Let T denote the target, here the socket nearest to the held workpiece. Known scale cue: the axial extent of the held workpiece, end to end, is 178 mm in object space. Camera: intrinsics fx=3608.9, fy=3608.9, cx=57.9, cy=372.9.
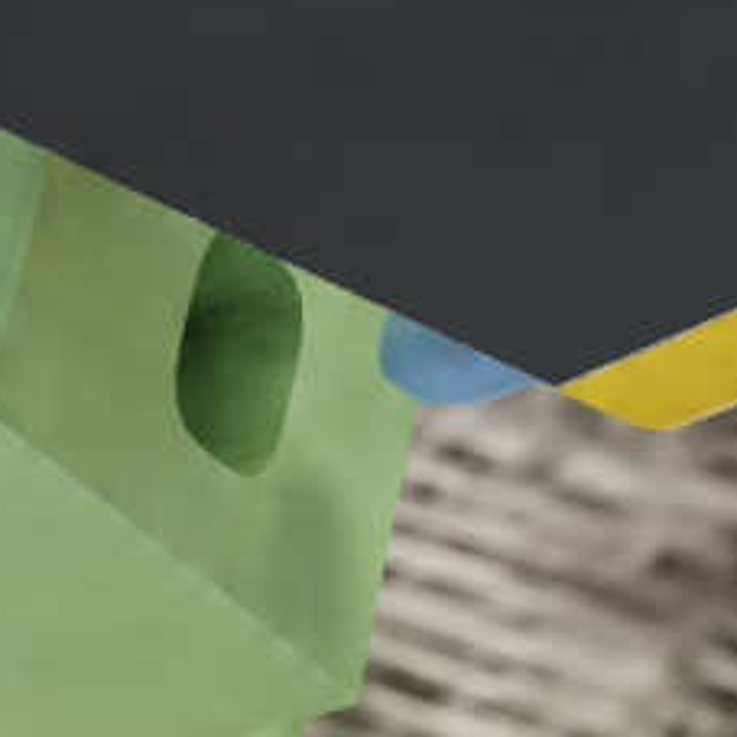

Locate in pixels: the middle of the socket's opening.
[240, 350]
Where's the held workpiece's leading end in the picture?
[385, 371]
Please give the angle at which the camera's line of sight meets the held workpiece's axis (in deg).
67
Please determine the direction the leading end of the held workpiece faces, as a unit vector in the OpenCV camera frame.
[-0.77, 0.44, 0.47]
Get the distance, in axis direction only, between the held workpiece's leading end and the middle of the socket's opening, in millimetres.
4.5
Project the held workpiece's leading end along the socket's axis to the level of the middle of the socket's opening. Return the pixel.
[321, 393]
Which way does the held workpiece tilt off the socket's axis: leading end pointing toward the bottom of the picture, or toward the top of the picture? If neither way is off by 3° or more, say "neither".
down
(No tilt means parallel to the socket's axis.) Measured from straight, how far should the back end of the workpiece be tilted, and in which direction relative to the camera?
13°, toward the camera
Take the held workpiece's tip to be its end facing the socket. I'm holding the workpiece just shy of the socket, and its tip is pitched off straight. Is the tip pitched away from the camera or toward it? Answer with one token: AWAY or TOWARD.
TOWARD
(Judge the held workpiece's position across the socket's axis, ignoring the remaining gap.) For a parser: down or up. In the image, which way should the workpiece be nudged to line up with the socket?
up
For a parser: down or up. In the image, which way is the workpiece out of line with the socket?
down
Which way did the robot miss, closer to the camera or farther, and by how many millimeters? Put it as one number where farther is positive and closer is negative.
+5.3 mm
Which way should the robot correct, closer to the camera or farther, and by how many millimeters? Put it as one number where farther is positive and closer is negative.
-5.3 mm
